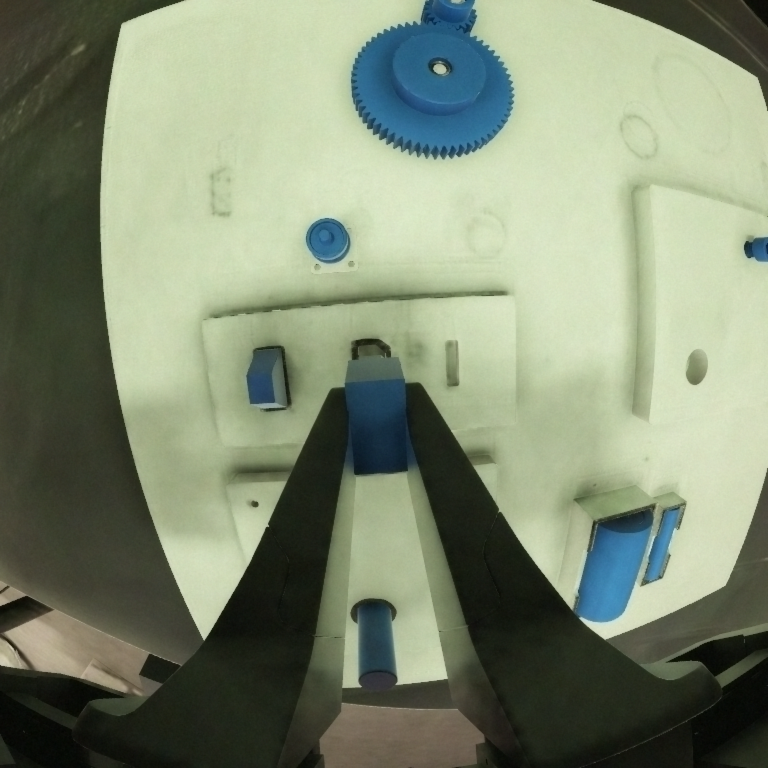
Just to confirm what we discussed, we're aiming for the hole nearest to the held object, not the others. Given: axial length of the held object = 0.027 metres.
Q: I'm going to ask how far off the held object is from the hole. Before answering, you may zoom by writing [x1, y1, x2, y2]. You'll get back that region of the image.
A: [270, 280, 460, 470]
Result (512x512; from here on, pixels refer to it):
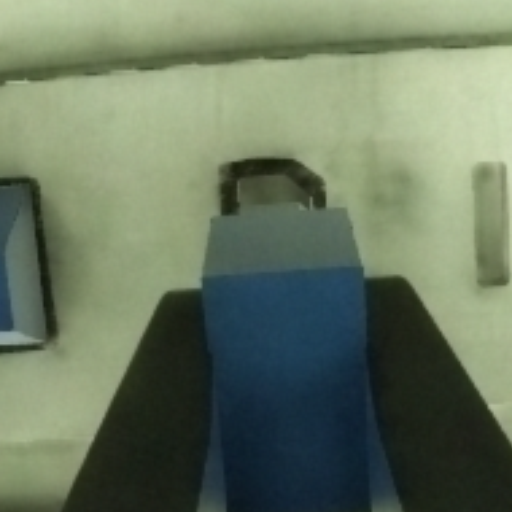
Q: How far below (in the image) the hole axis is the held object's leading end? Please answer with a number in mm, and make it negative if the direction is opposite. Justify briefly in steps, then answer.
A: Leading end at [285, 284], hole at [279, 243]
Gap along the axis ≈ 35.6 mm
Pushed straight in, it lands at [276, 222]
Its miss has a component of 21.5 px toward the top of the picture
Scale that way ≈ 7.46 px/mm
Offset = 21.5 / 7.46 = 2.9 mm
=> -2.9
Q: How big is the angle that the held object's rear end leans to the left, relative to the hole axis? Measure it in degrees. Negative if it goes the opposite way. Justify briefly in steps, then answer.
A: Leading end at [285, 284]
20 mm back along its center line: [289, 366]
If it were straight, that would be at [293, 341]
The difference has a component of 3.6 px to the left
At about 12.42 px/mm, that's 3.6 / 12.42 = 0.3 mm
Its rear end leans asin(0.3 / 20) = 1° that way, so its leading end points to the right
=> 1
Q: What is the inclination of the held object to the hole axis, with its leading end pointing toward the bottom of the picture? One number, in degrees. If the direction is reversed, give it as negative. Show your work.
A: Leading end at [285, 284]
20 mm back along its center line: [289, 366]
If it were straight, that would be at [293, 341]
The difference has a component of 25.8 px toward the bottom of the picture
At about 11.87 px/mm, that's 25.8 / 11.87 = 2.2 mm
Its rear end leans asin(2.2 / 20) = 6° that way, so its leading end points toward the top of the picture
=> -6
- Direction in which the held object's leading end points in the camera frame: [-0.04, -0.33, 0.94]
